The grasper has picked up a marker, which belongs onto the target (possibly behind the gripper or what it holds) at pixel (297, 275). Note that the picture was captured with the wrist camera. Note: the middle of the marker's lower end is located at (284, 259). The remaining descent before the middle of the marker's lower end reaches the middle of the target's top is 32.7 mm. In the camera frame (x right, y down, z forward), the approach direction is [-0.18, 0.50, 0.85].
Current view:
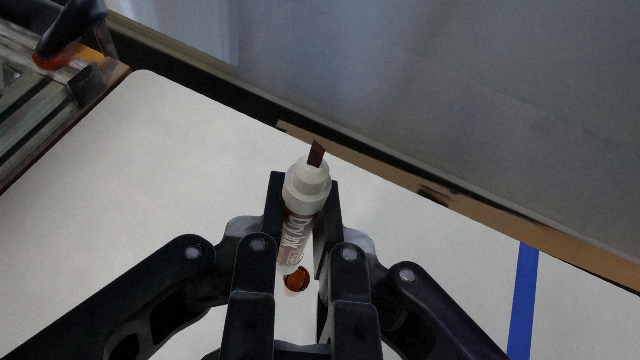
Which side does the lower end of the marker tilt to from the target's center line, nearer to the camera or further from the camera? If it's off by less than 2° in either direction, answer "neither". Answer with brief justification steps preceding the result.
If it were straight, the marker would be seen about 19° from end-on
It's seen about 18° from end-on
Its back end leans 19 - 18 = 1° nearer to the camera, so its lower end points further from the camera
Final answer: neither

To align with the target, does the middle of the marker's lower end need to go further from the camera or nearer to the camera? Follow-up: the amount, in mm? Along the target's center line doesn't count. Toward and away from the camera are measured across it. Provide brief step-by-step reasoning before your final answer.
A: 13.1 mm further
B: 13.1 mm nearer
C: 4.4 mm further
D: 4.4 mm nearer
Lower end at (284, 259), target at (297, 275)
Gap along the axis ≈ 32.7 mm
Pushed straight on, it lands at (279, 275)
Its miss has a component of 6.7 px nearer to the camera
Scale that way ≈ 1.54 px/mm
Offset = 6.7 / 1.54 = 4.4 mm
Final answer: C

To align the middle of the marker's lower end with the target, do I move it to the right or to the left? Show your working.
Lower end at (284, 259), target at (297, 275)
Gap along the axis ≈ 32.7 mm
Pushed straight on, it lands at (279, 275)
Its miss has a component of 17.4 px to the left
Scale that way ≈ 1.55 px/mm
Offset = 17.4 / 1.55 = 11.2 mm
Final answer: right
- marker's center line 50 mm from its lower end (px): (294, 225)
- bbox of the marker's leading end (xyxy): [268, 244, 300, 275]
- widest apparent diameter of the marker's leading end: 32 px
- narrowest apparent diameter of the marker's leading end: 31 px
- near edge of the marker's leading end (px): (278, 274)
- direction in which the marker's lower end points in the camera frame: [-0.18, 0.49, 0.86]
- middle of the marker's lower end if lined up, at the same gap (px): (305, 259)
